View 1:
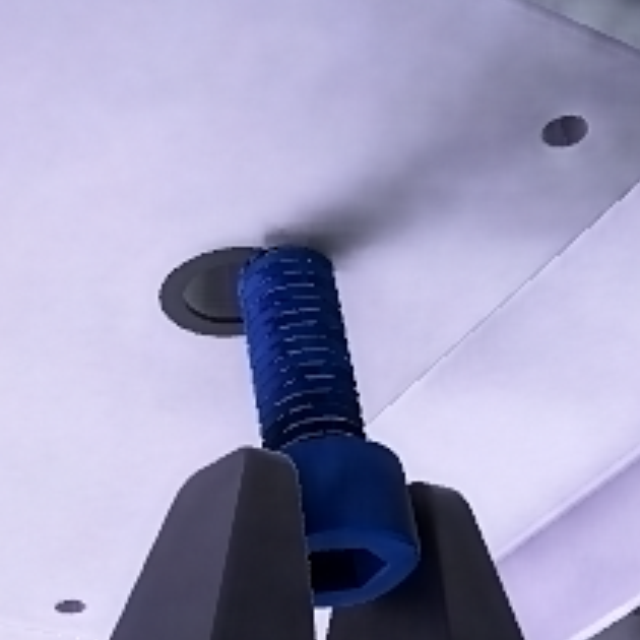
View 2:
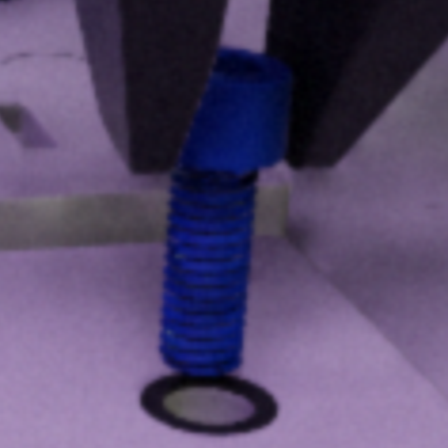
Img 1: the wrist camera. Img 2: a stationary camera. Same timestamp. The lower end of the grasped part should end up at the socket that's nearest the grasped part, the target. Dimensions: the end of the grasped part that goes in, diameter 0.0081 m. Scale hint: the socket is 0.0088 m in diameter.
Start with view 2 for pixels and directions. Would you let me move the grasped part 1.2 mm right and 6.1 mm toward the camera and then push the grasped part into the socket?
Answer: Not yet. Tilt the grasped part's rear end 2 degrees toward the camera, pivoting on its leading end. Then make that move, and guide it straight in.
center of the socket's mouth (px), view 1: (234, 293)
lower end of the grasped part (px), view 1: (284, 272)
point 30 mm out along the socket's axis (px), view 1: (270, 610)
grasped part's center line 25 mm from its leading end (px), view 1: (330, 532)
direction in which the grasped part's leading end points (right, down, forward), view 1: [-0.13, -0.79, 0.60]
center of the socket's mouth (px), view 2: (209, 402)
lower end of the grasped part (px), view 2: (200, 358)
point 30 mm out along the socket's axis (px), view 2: (237, 89)
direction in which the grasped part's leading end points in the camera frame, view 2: [-0.08, 0.88, 0.47]
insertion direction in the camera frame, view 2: [-0.09, 0.86, 0.51]
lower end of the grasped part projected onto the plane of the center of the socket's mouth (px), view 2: (198, 373)
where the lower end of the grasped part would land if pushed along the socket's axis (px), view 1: (282, 257)
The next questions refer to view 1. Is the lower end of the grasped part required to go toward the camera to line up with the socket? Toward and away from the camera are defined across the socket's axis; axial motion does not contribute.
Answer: no
